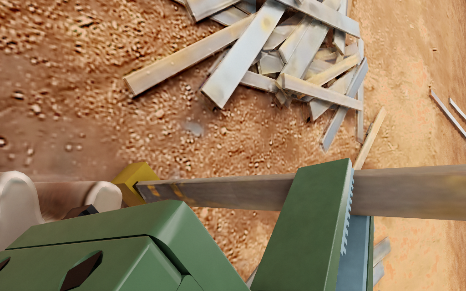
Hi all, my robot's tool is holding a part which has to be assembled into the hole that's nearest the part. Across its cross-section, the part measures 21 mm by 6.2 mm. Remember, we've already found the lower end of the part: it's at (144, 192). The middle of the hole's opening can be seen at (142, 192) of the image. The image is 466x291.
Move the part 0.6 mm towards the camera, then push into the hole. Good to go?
No. Turn the part 10° counterclockwise, as seen from its rear end. Then make that move, and push it straight in.
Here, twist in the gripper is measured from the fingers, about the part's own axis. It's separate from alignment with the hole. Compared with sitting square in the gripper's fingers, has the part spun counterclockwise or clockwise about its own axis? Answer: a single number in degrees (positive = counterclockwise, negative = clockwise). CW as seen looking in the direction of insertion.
-6
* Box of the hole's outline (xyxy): [131, 180, 152, 204]
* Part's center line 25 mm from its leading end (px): (159, 192)
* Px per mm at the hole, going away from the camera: 1.0
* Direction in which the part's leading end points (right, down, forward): [-0.70, 0.11, 0.70]
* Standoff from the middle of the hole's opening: 1.8 mm
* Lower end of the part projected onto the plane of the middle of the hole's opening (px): (143, 192)
